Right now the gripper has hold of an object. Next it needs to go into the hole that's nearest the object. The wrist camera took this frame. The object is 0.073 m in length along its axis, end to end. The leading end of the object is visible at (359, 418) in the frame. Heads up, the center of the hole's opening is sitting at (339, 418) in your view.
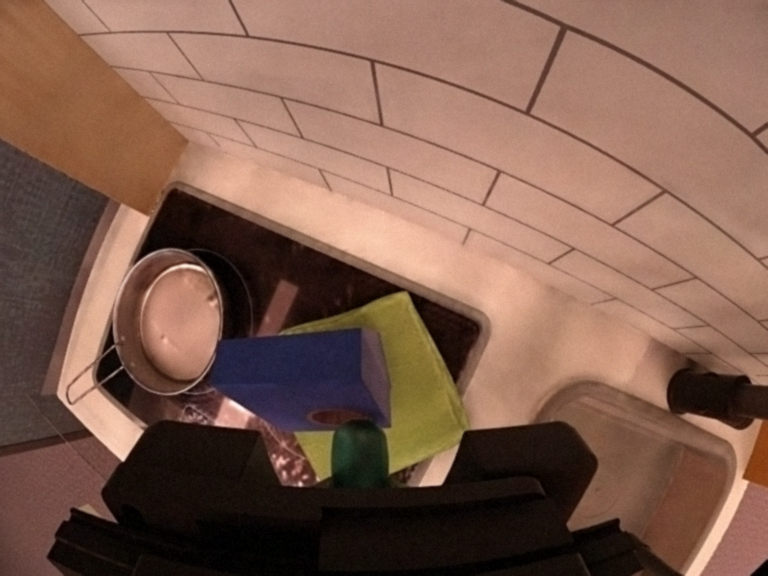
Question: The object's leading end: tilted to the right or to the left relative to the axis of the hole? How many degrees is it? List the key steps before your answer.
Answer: Leading end at (359, 418)
30 mm back along its center line: (359, 481)
If it were straight, that would be at (359, 481)
The difference has a component of 0.9 px to the left
At about 2.24 px/mm, that's 0.9 / 2.24 = 0.4 mm
Its rear end leans asin(0.4 / 30) = 1° that way, so its leading end points to the right
Final answer: Right, 1°
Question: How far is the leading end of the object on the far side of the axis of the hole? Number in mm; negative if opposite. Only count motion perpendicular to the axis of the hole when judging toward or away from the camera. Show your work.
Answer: Leading end at (359, 418), hole at (339, 418)
Gap along the axis ≈ 0.9 mm
Pushed straight in, it lands at (359, 417)
Its miss has a component of 1.6 px nearer to the camera
Scale that way ≈ 0.54 px/mm
Offset = 1.6 / 0.54 = 3.0 mm
Final answer: -3.0
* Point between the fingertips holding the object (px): (358, 484)
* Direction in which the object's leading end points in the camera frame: [-0.02, -0.81, 0.59]
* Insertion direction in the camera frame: [-0.03, -0.81, 0.58]
